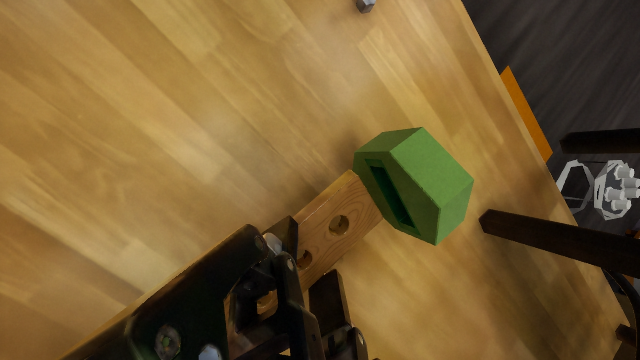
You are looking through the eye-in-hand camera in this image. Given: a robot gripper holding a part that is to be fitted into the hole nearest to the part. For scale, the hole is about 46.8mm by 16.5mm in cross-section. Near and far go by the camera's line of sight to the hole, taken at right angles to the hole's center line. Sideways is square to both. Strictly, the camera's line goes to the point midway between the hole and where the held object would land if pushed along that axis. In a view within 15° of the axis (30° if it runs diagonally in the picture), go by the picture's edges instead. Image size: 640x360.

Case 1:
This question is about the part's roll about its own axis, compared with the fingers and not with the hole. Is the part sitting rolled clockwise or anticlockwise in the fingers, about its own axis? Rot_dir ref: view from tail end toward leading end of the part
Clockwise
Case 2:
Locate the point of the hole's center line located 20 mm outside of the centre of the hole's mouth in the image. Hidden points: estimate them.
(369, 215)
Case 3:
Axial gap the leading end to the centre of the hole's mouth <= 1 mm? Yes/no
No
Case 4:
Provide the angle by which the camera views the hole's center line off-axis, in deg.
65°
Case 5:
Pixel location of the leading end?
(368, 193)
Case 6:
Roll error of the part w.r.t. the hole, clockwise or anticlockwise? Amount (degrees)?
Clockwise, 13°
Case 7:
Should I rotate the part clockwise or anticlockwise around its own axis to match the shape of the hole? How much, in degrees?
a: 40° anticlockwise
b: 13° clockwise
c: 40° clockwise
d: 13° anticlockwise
d
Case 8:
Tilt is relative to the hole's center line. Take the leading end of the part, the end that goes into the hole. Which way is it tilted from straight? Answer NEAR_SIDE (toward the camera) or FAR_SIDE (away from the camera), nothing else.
NEAR_SIDE
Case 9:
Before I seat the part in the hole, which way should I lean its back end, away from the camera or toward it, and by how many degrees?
Toward the camera, by 6 degrees.
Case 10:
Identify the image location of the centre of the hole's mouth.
(392, 197)
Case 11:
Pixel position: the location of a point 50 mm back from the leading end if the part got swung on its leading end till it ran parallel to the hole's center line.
(305, 241)
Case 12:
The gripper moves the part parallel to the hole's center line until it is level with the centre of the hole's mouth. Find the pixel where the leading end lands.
(381, 183)
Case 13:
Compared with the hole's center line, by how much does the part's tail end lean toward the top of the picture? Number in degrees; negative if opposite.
-4
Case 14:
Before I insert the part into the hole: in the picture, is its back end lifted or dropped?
Dropped
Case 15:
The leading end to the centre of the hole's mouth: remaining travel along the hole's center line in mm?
11.3 mm
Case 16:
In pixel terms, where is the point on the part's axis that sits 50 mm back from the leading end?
(309, 246)
